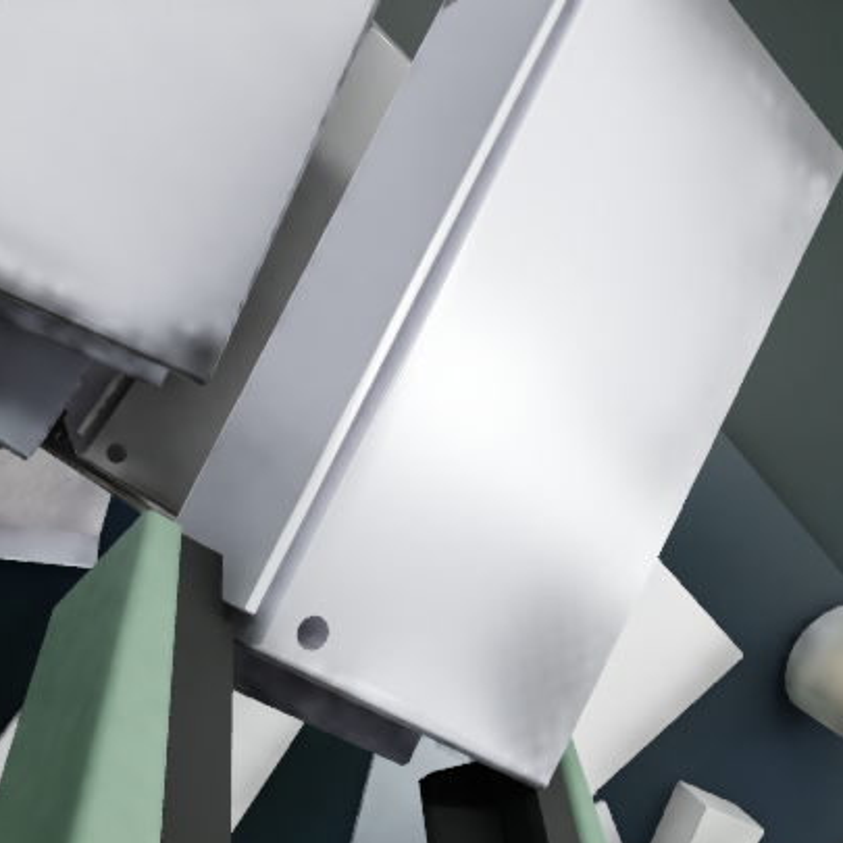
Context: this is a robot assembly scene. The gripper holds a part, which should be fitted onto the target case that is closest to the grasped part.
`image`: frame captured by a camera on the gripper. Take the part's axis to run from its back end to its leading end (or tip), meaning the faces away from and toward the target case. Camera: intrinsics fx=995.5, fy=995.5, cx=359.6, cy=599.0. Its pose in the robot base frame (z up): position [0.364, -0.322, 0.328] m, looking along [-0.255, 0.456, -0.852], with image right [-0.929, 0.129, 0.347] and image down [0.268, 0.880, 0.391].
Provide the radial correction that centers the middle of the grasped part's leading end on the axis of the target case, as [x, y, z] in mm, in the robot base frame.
[0.0, 0.3, 0.0]

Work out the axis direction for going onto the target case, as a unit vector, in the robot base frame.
[0.00, 0.00, -1.00]

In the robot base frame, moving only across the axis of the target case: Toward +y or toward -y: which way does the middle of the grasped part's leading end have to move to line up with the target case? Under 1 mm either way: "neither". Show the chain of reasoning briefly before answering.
Move toward the bottom of the picture ≈ 0.2 mm, along [0.58, 0.82, 0.00]
Move further from the camera ≈ 0.2 mm, along [-0.82, 0.58, 0.00]
y: 0.2 × 0.82 + 0.2 × 0.58 = 0.3 mm
So: neither

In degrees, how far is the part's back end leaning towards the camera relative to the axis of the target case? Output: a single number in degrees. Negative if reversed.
-4

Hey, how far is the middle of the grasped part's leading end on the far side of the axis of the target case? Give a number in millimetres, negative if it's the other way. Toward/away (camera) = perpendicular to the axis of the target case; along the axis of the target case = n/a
-0.2

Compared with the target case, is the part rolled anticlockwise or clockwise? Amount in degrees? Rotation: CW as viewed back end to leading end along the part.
Anticlockwise, 3°

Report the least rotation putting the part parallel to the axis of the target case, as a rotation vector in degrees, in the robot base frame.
[-9, 11, 0]

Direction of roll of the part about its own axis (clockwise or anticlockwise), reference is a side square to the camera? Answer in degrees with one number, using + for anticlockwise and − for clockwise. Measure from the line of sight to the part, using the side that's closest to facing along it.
-31

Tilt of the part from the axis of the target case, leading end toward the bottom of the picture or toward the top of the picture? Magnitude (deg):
Down, 14°

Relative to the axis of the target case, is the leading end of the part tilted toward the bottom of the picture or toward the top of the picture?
Down

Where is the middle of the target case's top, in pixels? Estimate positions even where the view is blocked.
(313, 320)

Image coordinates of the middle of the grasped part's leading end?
(438, 380)

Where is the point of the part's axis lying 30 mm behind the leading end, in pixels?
(571, 380)

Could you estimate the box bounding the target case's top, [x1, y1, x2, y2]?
[89, 35, 535, 568]

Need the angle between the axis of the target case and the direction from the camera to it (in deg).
20°

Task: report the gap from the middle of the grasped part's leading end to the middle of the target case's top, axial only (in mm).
61.9 mm

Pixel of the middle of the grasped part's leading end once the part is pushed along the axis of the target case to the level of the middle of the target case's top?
(312, 318)
